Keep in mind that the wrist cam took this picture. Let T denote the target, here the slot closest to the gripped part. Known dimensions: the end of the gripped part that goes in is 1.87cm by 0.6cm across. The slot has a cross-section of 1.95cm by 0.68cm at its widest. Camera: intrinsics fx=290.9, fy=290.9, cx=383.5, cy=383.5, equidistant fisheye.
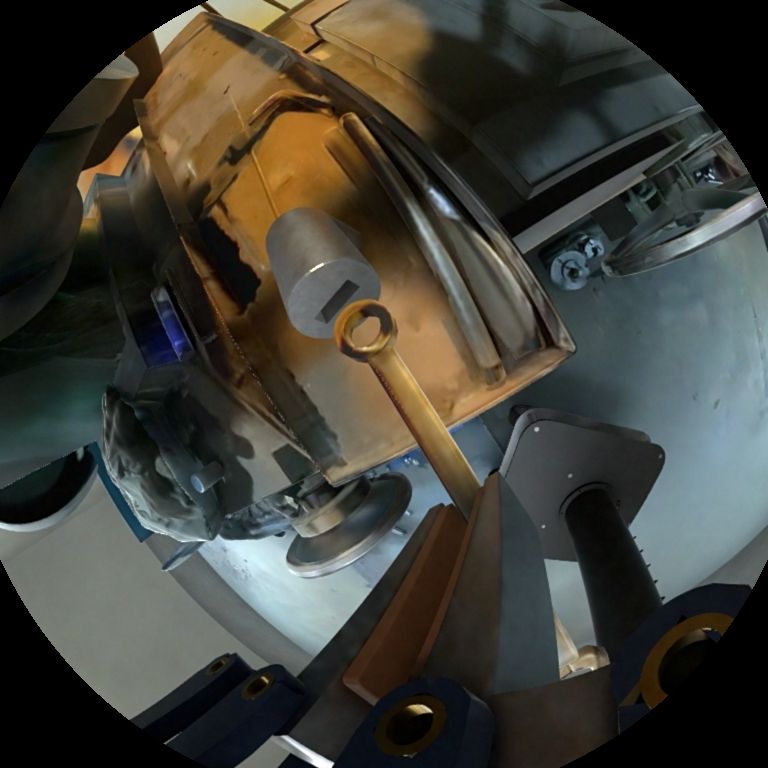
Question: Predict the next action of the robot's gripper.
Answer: Tilt the gripped part's rear end 11° towards the camera, pivoting on its leading end. Turn it 14° counterclockwise, as seen from its rear end. Shift the gripped part 3.1 mm left and 5.7 mm away from the camera. Then slide it straight in.
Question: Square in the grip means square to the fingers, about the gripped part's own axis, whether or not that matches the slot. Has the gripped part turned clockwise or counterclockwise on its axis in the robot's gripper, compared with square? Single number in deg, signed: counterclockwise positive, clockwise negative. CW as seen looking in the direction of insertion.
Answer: -13
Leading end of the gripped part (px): (351, 309)
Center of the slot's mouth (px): (336, 302)
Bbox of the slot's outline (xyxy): [313, 279, 360, 324]
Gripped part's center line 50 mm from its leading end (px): (439, 447)
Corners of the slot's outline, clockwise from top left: (347, 279), (360, 286), (326, 324), (313, 318)
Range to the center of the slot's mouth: 10.7 cm
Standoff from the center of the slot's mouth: 12.7 mm
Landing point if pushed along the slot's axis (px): (338, 287)
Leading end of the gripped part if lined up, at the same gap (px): (349, 324)
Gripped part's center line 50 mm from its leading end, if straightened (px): (432, 445)
